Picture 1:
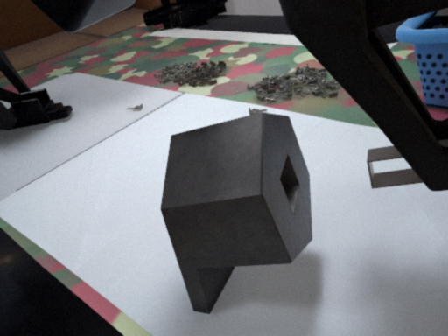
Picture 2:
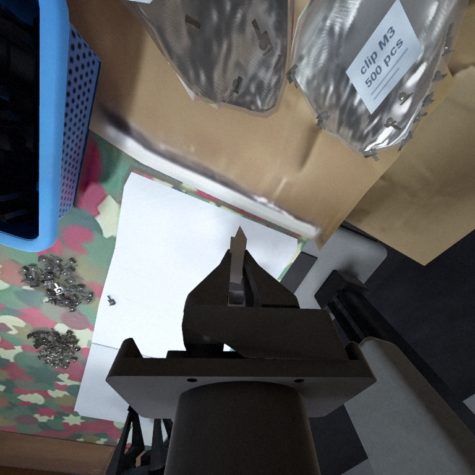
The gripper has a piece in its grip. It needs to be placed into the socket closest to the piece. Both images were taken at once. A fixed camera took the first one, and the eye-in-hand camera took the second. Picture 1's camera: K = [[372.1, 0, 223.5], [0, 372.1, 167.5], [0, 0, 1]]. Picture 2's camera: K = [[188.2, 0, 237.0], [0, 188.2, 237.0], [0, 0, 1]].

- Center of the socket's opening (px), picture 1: (290, 182)
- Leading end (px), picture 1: (369, 168)
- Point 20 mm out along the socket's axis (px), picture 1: (344, 174)
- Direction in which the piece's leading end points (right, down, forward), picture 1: [-0.89, 0.14, 0.44]
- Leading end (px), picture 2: (235, 278)
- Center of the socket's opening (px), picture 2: (237, 297)
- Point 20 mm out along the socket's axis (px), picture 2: (238, 285)
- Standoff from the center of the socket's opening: 28 mm
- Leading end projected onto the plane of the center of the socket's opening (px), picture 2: (233, 295)
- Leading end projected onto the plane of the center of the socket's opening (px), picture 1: (293, 180)
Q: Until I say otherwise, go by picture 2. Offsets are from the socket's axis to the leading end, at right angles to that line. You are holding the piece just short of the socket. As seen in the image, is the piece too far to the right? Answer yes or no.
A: No
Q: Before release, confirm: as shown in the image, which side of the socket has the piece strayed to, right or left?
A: Left
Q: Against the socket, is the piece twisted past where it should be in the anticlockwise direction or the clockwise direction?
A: clockwise
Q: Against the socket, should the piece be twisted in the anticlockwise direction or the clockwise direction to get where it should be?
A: anticlockwise
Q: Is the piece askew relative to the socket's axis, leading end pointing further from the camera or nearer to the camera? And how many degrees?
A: Nearer, 1.5°
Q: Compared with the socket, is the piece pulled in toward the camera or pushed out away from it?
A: Pushed out
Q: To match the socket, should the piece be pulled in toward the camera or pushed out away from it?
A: Pulled in
